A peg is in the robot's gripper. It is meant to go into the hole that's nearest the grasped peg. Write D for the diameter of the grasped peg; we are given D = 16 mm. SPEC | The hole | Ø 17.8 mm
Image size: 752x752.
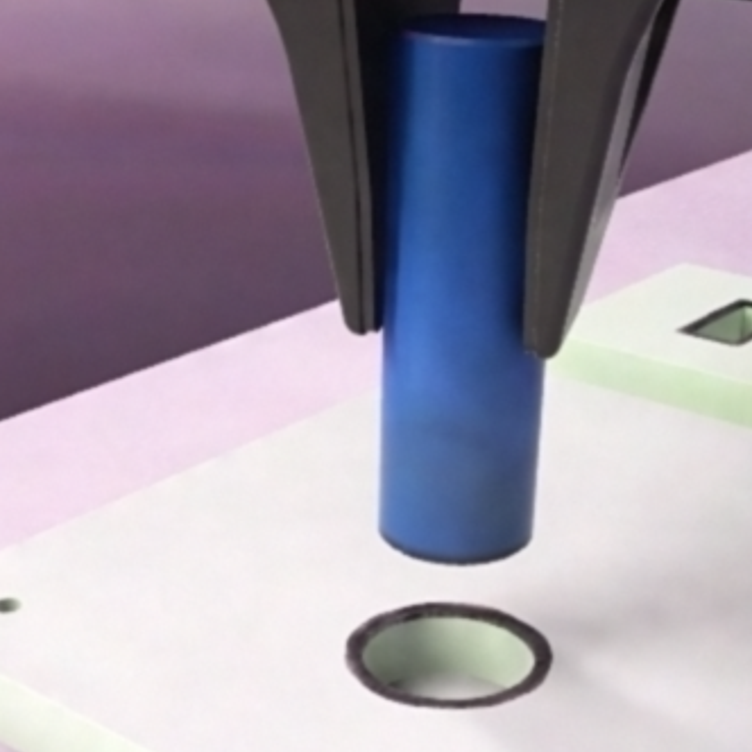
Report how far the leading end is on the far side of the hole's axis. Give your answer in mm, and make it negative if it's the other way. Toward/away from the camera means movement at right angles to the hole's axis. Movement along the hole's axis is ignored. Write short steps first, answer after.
Leading end at (455, 532), hole at (448, 653)
Gap along the axis ≈ 12.7 mm
Pushed straight in, it lands at (451, 639)
Its miss has a component of 13.9 px farther from the camera
Scale that way ≈ 4.77 px/mm
Offset = 13.9 / 4.77 = 2.9 mm
Final answer: +2.9
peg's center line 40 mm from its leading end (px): (474, 139)
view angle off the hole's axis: 60°
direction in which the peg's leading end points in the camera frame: [-0.03, 0.89, 0.45]
